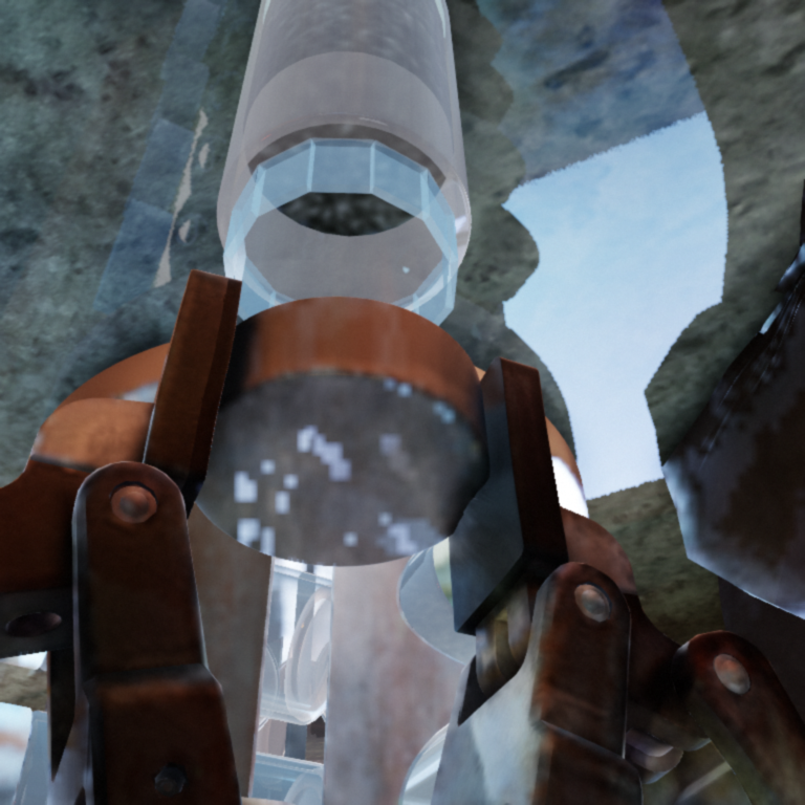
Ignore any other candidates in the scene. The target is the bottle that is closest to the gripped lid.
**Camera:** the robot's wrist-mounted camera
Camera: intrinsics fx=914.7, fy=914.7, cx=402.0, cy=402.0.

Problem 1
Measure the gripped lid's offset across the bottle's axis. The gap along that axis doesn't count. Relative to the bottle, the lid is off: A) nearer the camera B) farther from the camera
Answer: B

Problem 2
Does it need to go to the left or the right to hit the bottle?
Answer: left

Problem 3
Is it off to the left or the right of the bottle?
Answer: right
